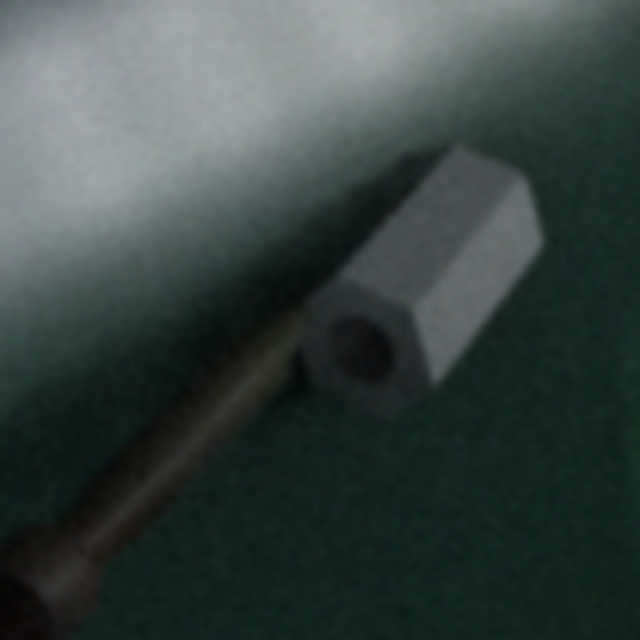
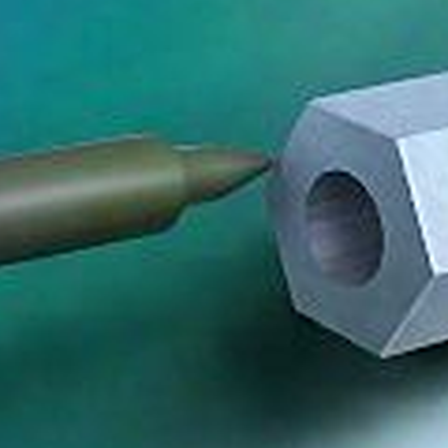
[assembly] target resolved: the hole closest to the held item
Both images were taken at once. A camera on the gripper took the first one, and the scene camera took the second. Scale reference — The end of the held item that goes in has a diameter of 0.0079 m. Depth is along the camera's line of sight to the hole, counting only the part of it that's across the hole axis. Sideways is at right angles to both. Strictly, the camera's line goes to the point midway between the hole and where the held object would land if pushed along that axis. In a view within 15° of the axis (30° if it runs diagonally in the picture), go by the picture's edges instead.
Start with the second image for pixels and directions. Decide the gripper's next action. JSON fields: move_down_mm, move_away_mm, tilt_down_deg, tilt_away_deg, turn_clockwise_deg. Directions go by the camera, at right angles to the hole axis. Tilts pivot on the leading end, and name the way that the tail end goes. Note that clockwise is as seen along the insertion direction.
{"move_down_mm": 6.6, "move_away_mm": -5.5, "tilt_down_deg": 1, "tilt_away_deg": 3, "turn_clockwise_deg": 0}
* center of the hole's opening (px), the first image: (361, 349)
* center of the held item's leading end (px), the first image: (306, 307)
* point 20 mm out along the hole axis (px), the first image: (282, 437)
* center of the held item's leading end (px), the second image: (269, 161)
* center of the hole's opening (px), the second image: (343, 229)
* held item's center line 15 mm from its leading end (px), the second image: (120, 189)
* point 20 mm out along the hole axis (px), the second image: (134, 280)
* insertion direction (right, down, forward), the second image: [0.85, -0.18, 0.49]
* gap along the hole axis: 1.4 mm
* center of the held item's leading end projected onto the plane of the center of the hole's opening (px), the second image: (283, 158)
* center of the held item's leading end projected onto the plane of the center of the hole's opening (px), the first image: (311, 301)

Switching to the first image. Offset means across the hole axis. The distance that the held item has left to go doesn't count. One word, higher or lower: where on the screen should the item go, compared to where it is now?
lower

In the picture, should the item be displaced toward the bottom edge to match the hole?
Yes
